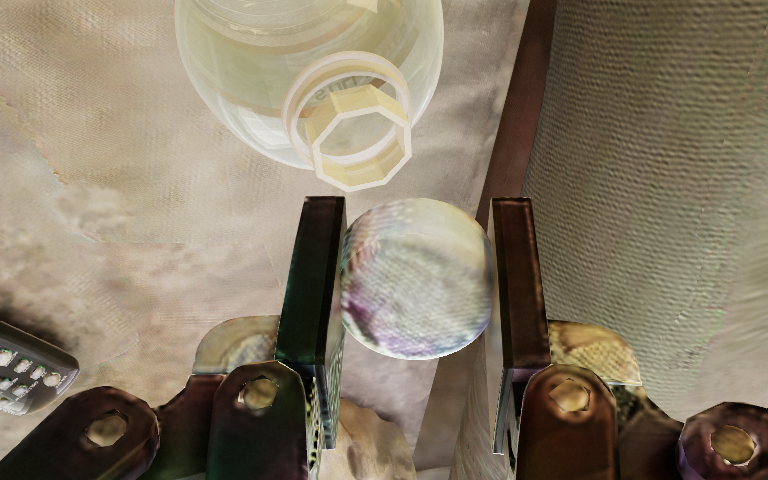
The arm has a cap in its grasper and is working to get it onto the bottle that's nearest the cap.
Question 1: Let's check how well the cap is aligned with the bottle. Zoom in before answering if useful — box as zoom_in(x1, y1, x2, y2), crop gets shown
zoom_in(220, 0, 620, 400)
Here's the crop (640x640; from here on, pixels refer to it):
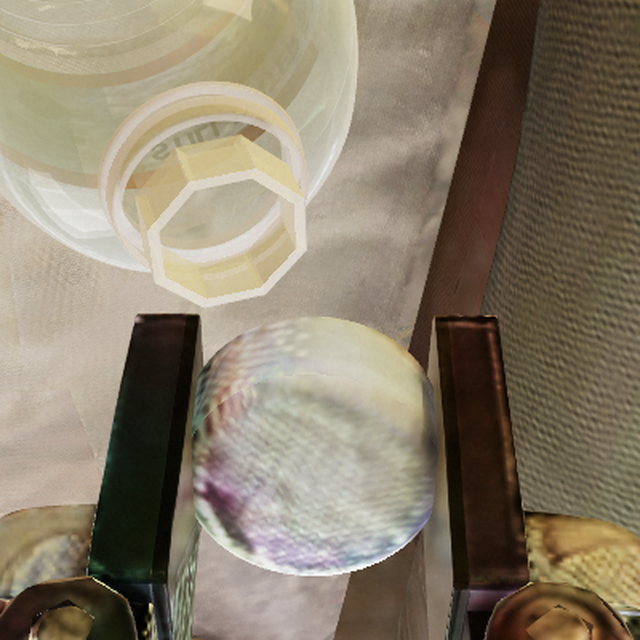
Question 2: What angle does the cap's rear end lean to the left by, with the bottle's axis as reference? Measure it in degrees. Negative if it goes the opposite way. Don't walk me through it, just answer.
14
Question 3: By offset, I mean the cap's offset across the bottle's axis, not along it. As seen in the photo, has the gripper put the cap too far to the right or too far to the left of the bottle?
It has put it too far to the right.
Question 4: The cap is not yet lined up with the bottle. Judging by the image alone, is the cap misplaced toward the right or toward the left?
Toward the right
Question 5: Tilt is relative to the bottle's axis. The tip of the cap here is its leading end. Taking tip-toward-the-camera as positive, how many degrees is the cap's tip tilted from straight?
-14 degrees
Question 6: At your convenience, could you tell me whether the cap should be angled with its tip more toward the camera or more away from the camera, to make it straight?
Toward
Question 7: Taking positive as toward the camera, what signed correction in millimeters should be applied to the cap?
-1.5 mm
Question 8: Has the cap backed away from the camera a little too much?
No
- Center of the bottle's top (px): (228, 240)
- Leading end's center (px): (312, 422)
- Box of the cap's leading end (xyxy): [187, 315, 439, 518]
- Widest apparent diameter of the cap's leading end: 252 px
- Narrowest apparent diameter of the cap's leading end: 203 px
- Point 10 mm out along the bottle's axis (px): (249, 289)
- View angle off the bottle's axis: 39 degrees
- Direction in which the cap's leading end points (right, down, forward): [0.04, -0.57, 0.82]
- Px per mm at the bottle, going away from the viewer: 6.2
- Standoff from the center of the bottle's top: 35.3 mm
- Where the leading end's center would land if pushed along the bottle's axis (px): (231, 229)
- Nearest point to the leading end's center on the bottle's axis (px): (308, 434)
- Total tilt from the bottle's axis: 20 degrees
